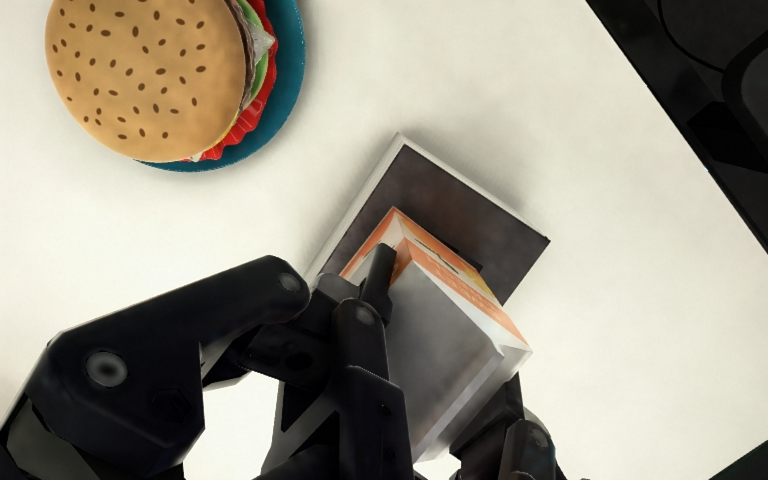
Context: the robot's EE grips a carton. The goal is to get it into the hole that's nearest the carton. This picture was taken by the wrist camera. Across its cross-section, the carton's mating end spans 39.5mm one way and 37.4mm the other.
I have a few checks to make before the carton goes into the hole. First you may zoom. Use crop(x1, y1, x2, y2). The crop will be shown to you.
crop(190, 120, 550, 480)
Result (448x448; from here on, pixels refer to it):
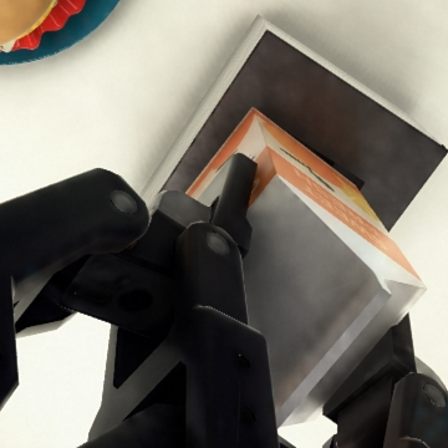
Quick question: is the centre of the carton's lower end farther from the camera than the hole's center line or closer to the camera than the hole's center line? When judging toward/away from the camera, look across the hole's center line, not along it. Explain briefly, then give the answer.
Leading end at (266, 195), hole at (273, 199)
Gap along the axis ≈ 4.5 mm
Pushed straight in, it lands at (265, 190)
Its miss has a component of 10.2 px closer to the camera
Scale that way ≈ 3.14 px/mm
Offset = 10.2 / 3.14 = 3.2 mm
=> Closer
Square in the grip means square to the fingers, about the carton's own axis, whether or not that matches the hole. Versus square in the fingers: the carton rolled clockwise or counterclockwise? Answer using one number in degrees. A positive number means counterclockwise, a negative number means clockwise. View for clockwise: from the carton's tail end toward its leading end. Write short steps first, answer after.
Across its leading end, its midline runs from (228, 242) to (305, 146)
Square in the fingers, that would run from (228, 242) to (304, 146)
So it's rolled about 1° clockwise
=> -1
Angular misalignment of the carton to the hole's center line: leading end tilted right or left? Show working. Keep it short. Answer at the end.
Leading end at (266, 195)
50 mm back along its center line: (284, 254)
If it were straight, that would be at (280, 261)
The difference has a component of 6.0 px right
At about 4.26 px/mm, that's 6.0 / 4.26 = 1.4 mm
Its tail end leans asin(1.4 / 50) = 2° that way, so its leading end points left
=> Left
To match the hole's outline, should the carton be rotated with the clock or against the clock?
against
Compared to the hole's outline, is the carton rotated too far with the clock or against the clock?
with
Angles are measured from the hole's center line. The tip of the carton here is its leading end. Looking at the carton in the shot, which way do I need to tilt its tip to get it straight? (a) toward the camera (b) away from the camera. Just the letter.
a
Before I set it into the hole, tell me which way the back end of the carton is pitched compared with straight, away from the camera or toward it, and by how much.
Toward the camera by 2°
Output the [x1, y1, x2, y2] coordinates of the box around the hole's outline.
[181, 109, 366, 283]
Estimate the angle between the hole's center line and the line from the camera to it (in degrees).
19°
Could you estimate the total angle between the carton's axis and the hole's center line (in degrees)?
2°
